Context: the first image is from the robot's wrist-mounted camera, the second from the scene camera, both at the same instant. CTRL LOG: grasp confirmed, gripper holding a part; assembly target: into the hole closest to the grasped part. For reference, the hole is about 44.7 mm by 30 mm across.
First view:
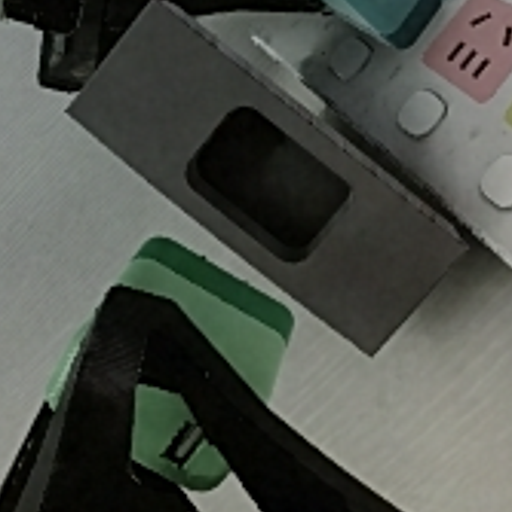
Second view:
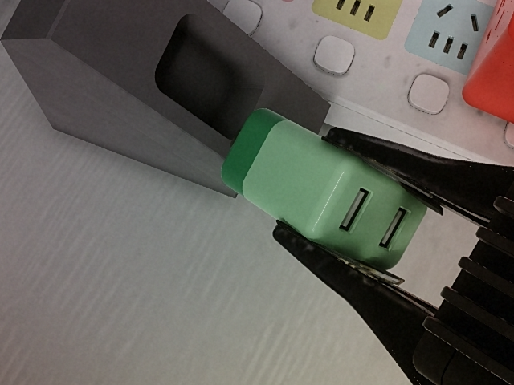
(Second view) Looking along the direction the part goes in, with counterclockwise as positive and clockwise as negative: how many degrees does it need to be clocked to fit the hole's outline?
-7.9°
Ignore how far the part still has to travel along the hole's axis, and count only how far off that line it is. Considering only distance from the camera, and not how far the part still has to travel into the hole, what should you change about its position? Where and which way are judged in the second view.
Move it farther from the camera
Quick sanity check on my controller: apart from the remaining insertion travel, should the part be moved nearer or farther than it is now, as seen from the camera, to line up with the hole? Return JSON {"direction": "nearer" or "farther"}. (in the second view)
{"direction": "farther"}
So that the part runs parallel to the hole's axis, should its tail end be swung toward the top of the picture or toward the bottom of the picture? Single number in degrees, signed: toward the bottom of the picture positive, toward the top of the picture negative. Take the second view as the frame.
-15.3
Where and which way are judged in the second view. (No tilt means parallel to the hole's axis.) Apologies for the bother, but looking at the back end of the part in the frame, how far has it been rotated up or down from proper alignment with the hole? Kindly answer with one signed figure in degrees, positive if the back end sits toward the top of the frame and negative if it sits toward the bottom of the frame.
-15.3°
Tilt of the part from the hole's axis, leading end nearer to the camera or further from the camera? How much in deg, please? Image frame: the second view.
3.2° further
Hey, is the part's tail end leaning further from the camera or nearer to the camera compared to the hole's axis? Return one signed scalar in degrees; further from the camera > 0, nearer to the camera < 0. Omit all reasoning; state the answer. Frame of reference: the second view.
-3.2
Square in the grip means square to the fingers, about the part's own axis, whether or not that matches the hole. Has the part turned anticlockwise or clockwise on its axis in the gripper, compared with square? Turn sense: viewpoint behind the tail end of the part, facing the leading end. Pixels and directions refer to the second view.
Anticlockwise
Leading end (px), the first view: x=221, y=275
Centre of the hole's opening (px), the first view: x=268, y=185
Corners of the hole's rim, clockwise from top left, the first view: x=240, y=97, x=362, y=194, x=295, y=272, x=176, y=176
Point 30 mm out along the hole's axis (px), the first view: x=258, y=203
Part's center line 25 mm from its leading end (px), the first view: x=195, y=326
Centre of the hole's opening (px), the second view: x=212, y=78
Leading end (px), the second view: x=248, y=144
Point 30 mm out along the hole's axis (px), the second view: x=269, y=80
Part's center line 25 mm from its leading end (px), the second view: x=294, y=172
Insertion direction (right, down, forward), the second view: [-0.65, -0.12, 0.75]
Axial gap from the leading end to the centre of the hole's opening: 27.8 mm
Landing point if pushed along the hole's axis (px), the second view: x=196, y=138
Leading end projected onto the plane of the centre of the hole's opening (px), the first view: x=234, y=250
